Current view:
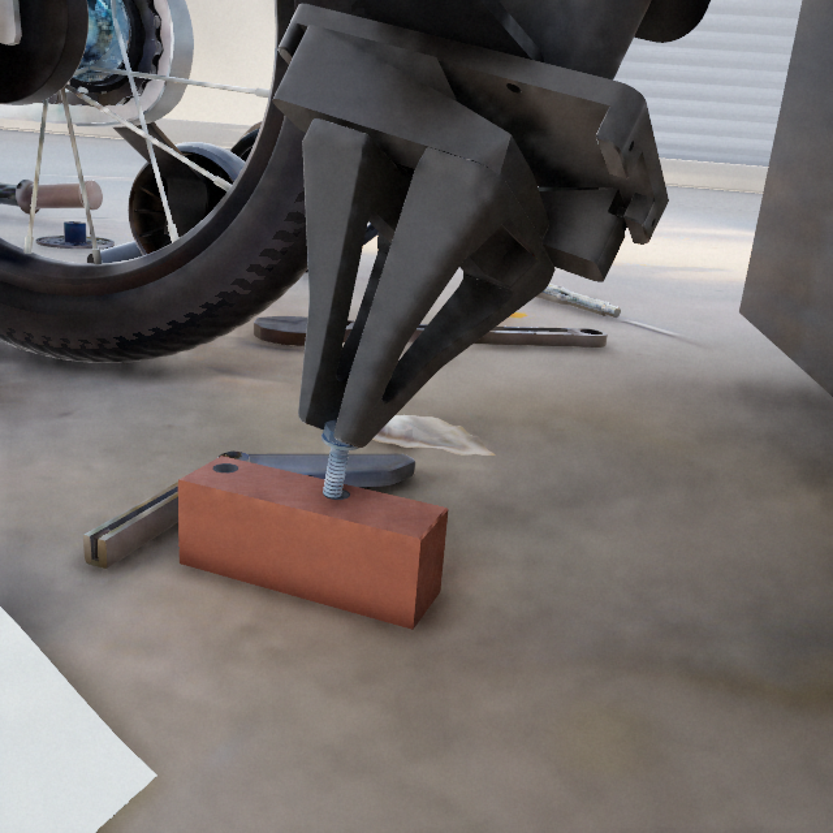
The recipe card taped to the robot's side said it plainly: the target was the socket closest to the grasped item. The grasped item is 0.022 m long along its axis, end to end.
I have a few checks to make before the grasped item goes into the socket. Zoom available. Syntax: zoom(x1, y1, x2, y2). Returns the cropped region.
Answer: zoom(240, 400, 380, 540)
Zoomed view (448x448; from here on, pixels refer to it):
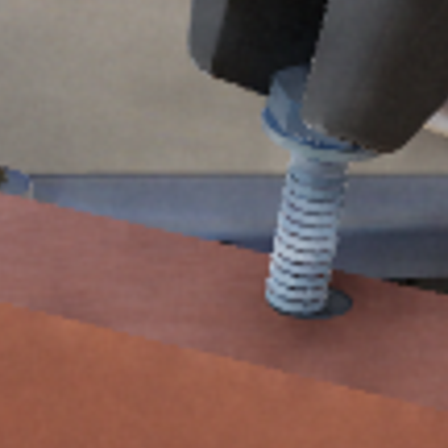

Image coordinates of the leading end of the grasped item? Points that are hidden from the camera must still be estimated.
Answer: (295, 297)

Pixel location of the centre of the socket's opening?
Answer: (310, 301)

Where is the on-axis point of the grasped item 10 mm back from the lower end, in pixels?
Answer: (313, 202)

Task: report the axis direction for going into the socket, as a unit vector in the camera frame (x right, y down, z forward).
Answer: [-0.08, 0.95, 0.32]

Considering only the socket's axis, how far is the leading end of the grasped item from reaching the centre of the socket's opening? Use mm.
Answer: 2.1 mm

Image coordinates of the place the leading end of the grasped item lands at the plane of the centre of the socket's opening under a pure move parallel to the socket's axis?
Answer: (294, 318)

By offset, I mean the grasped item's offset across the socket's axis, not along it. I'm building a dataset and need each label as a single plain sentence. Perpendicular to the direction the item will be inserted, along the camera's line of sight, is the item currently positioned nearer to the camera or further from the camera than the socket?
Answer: It is positioned nearer to the camera.

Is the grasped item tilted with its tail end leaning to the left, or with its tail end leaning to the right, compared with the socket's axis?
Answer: right

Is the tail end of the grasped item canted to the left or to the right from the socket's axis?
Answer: right

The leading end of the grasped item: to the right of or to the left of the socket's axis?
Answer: left
